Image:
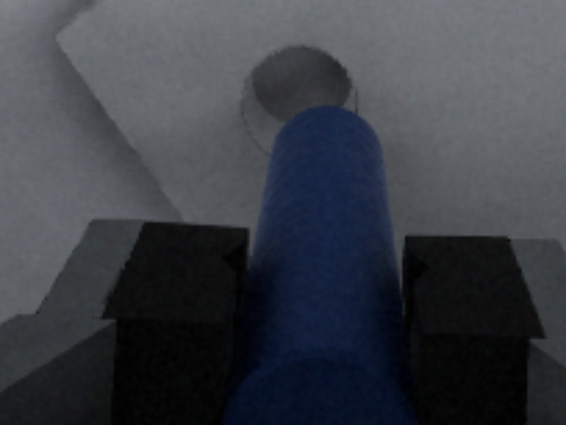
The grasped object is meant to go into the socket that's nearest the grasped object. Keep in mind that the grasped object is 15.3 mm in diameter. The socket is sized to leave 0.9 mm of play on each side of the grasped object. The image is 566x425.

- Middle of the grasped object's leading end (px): (326, 162)
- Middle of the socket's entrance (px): (299, 104)
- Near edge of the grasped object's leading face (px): (330, 104)
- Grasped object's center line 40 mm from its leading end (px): (320, 373)
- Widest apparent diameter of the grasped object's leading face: 117 px
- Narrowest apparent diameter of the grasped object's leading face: 114 px
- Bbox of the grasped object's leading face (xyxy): [269, 104, 383, 221]
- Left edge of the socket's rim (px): (241, 101)
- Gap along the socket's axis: 1.63 cm
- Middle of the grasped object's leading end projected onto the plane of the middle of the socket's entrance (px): (327, 115)

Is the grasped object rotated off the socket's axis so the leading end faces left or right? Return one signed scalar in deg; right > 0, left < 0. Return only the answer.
0

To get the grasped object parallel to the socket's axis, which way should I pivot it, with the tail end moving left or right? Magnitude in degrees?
0°

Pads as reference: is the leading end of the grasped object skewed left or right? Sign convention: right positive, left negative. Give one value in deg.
0

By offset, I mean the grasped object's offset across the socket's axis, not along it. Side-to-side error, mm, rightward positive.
4.4 mm

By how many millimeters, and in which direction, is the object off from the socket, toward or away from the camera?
1.4 mm away from the camera
